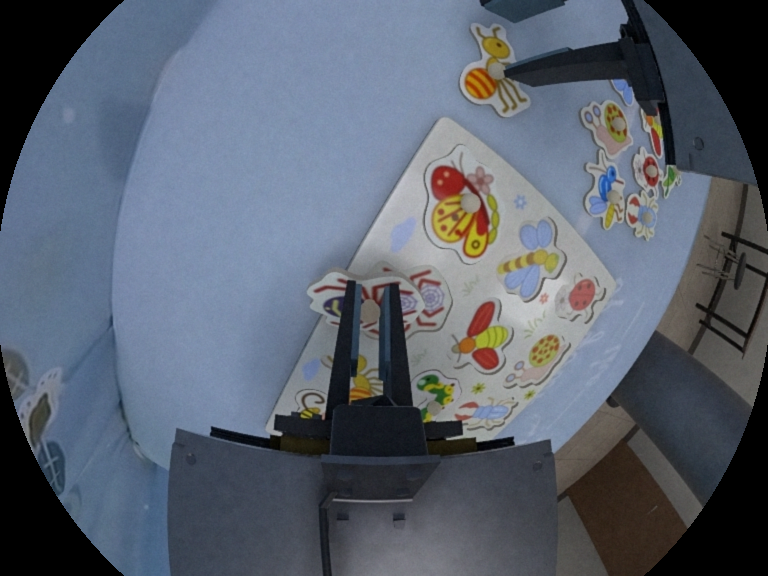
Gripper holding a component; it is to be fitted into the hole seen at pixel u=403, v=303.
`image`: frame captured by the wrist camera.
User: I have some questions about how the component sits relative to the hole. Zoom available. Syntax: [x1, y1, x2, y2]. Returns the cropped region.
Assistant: [240, 160, 520, 440]
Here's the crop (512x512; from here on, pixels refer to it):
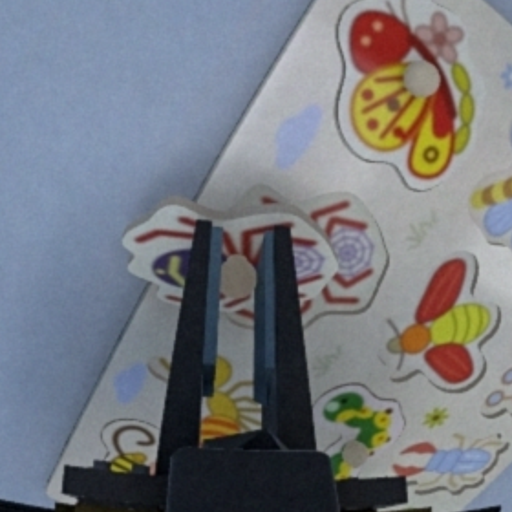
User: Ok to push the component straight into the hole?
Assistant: Not yet. Swing the component's rear end 9° right and 31° to the near side, pivoting on its leading end. Move the component 22.4 mm right and 15.2 mm to the far side. Then slide it straight in.
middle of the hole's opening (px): [298, 263]
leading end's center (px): [229, 257]
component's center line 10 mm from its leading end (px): [228, 285]
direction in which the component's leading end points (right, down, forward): [0.00, -0.80, 0.60]
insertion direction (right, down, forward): [-0.08, -0.36, 0.93]
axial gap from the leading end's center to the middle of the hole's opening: 18.0 mm
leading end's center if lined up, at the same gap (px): [306, 285]
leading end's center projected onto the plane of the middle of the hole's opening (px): [229, 237]
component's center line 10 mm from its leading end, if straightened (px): [230, 271]
